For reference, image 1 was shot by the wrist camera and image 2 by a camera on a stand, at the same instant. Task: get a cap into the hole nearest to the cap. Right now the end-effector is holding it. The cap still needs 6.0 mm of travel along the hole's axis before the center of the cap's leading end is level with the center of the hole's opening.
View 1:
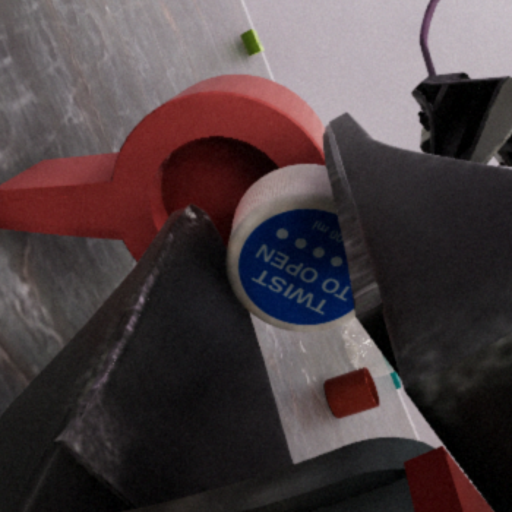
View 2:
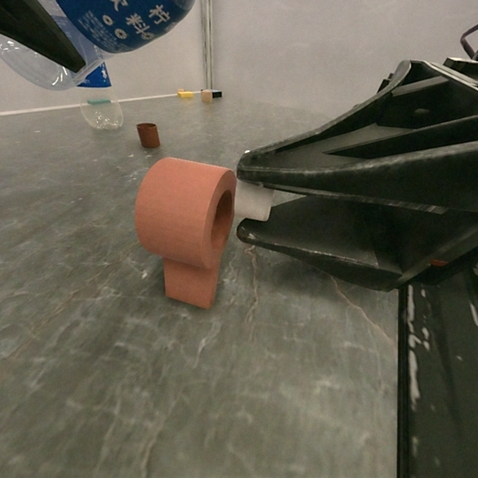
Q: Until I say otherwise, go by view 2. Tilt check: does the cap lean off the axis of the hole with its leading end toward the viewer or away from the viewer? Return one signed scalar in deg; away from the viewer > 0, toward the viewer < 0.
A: -3
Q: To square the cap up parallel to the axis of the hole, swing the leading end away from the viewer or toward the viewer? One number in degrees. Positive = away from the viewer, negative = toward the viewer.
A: 3
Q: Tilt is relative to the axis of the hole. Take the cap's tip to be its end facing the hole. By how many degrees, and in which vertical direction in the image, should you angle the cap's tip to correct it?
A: 2° up
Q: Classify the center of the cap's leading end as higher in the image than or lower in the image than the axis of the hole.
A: Higher
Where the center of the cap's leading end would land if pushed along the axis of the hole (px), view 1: [307, 222]
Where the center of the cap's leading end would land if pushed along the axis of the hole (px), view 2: [230, 182]
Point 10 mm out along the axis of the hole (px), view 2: [241, 225]
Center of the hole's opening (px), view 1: [220, 207]
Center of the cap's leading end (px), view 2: [241, 185]
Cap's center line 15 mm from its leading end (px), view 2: [272, 190]
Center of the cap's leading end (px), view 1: [307, 233]
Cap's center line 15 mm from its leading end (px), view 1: [306, 268]
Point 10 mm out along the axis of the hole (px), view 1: [212, 224]
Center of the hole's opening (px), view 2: [222, 220]
